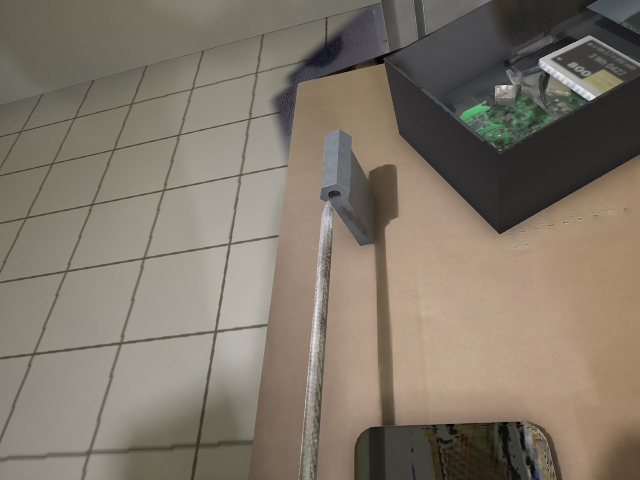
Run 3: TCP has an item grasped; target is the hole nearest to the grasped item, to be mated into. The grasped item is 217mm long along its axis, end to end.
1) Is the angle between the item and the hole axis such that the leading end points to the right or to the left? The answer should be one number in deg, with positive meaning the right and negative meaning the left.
0

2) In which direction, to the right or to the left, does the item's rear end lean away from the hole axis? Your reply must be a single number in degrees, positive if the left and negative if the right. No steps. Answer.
0

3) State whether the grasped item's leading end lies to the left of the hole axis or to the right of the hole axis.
left

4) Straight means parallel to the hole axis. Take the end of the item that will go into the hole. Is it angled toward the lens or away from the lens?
Away from the lens

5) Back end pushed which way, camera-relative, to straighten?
Away from the camera.
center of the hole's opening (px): (334, 194)
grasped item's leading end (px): (328, 202)
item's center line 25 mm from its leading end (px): (325, 244)
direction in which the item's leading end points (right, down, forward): [0.06, -0.77, 0.64]
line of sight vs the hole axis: 48 degrees
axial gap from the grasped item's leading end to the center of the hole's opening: 4.4 mm
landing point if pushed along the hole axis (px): (329, 194)
